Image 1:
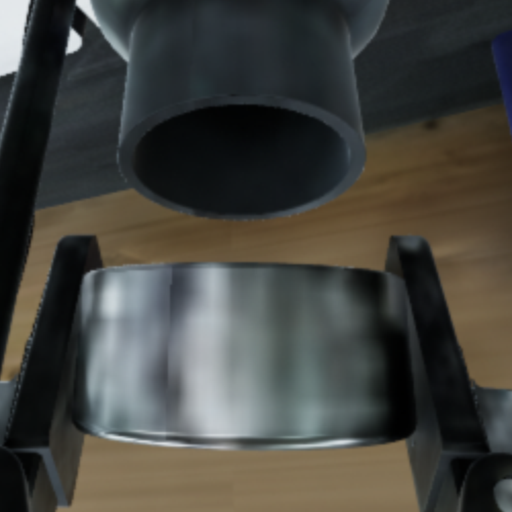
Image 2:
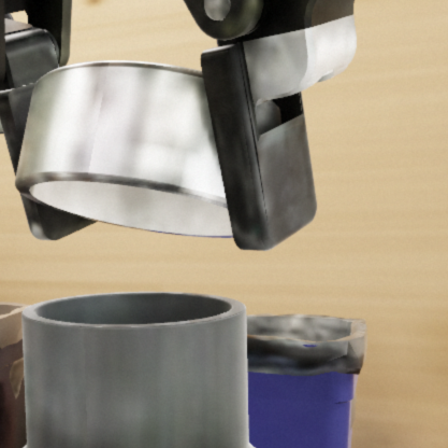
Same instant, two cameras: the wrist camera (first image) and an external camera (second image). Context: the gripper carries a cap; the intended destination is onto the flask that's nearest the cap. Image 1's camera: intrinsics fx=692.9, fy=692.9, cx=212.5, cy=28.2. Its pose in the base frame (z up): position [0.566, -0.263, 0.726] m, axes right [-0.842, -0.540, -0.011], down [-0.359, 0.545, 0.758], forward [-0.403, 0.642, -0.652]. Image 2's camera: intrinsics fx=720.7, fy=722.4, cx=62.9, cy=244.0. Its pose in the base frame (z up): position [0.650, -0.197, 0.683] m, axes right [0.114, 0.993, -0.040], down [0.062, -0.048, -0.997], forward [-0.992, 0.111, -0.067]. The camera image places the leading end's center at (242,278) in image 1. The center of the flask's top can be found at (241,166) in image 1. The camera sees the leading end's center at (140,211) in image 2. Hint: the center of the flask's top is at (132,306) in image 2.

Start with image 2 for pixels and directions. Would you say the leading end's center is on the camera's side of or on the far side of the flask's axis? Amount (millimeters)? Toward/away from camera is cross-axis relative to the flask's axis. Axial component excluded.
far side, 2.5 mm

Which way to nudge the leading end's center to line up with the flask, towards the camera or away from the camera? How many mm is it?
towards, 2.5 mm

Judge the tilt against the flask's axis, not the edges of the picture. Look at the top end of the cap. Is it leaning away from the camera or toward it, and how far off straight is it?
Away from the camera, 12 degrees

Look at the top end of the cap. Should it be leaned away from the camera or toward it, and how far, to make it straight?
Toward the camera, 12 degrees

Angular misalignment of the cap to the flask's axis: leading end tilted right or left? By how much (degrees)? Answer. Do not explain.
left, 12°

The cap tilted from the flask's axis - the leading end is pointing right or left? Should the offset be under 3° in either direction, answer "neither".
left

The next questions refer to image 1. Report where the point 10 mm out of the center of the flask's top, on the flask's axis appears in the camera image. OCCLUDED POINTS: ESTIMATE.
(241,214)

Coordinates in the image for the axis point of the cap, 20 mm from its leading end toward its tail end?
(242,405)

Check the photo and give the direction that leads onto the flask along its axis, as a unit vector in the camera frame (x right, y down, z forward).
[0.01, -0.76, 0.65]

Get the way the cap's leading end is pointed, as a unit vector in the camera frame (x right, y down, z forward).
[0.01, -0.91, 0.41]

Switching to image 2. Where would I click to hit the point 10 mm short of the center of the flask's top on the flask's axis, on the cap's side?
(130,260)

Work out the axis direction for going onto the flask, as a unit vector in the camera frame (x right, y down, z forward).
[0.04, 1.00, 0.07]

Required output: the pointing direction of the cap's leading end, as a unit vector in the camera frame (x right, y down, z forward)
[-0.18, 0.98, -0.11]

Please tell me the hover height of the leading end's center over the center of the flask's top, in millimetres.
20.5 mm

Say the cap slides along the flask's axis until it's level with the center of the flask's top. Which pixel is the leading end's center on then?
(143,304)

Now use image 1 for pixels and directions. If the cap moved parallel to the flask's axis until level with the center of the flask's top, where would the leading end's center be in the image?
(240,175)
